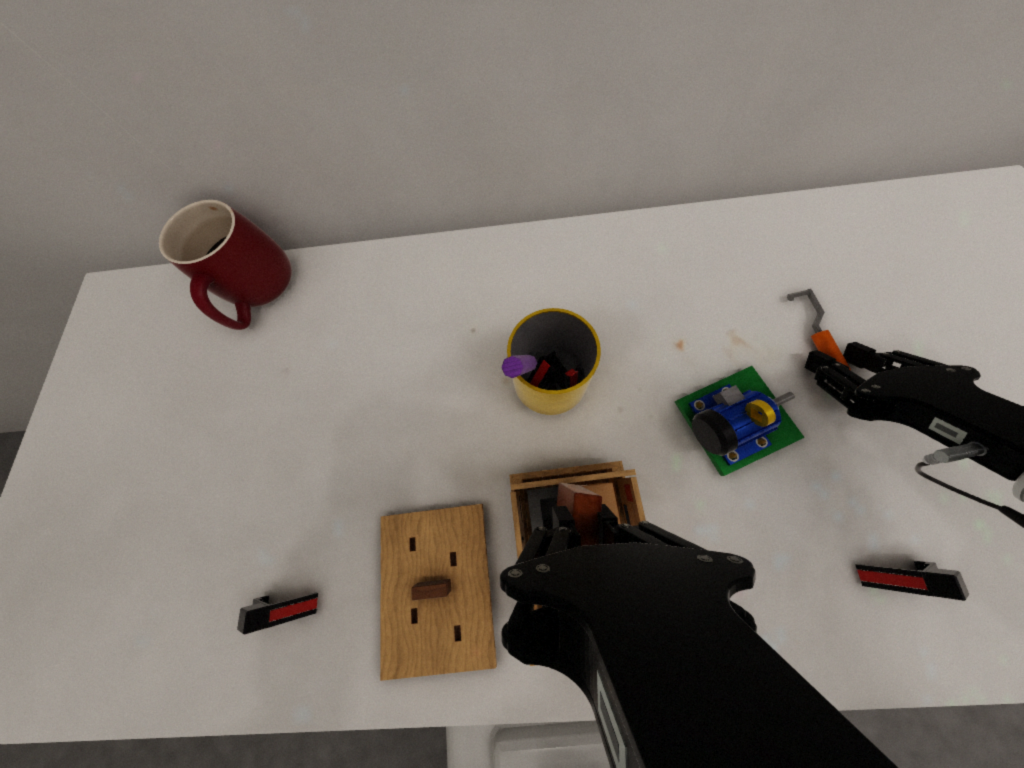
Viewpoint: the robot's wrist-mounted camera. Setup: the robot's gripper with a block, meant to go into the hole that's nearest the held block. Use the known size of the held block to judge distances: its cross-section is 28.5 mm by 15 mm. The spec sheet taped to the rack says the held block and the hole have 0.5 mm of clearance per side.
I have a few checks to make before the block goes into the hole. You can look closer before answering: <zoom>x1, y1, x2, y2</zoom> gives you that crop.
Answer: <zoom>510, 400, 660, 550</zoom>
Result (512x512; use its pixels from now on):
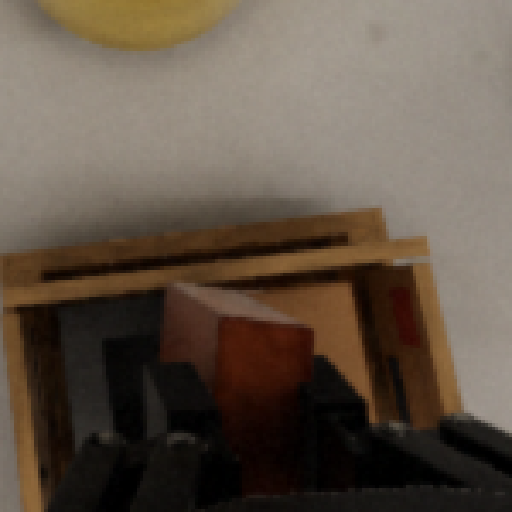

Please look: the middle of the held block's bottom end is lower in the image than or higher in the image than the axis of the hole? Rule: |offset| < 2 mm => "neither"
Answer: higher

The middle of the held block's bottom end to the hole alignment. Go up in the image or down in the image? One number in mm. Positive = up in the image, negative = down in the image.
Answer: -10.5

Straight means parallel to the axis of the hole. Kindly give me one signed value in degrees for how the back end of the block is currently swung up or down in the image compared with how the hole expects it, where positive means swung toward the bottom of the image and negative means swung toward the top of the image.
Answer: +6°

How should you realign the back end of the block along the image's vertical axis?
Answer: Tilt it up

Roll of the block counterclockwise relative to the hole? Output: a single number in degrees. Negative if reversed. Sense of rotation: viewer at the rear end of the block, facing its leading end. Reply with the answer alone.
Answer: -14

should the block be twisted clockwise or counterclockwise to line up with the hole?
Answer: counterclockwise

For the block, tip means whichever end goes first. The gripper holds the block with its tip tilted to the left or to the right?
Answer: The tip is tilted to the left.

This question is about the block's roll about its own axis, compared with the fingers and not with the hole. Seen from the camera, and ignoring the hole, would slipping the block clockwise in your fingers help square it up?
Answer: No

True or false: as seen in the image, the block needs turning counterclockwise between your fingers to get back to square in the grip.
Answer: True

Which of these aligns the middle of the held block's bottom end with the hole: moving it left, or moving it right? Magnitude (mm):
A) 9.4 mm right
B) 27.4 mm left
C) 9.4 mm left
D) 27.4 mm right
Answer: C

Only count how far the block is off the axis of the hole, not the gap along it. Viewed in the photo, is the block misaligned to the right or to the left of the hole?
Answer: Right

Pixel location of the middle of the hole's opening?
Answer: (149, 408)

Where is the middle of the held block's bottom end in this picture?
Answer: (195, 357)

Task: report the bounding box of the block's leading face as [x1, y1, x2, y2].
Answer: [152, 280, 238, 435]

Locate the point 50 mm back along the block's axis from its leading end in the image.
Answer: (248, 406)

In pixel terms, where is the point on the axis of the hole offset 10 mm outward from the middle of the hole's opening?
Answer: (151, 413)

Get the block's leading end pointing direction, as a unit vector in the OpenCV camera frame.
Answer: [-0.01, 0.20, 0.98]

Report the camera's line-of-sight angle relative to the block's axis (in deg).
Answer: 13°

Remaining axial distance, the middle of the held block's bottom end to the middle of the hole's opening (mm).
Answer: Unclear when looking along the axis: roughly 0 to 13 mm. A look from the side would settle it.

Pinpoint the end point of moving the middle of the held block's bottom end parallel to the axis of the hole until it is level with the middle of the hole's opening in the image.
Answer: (192, 355)
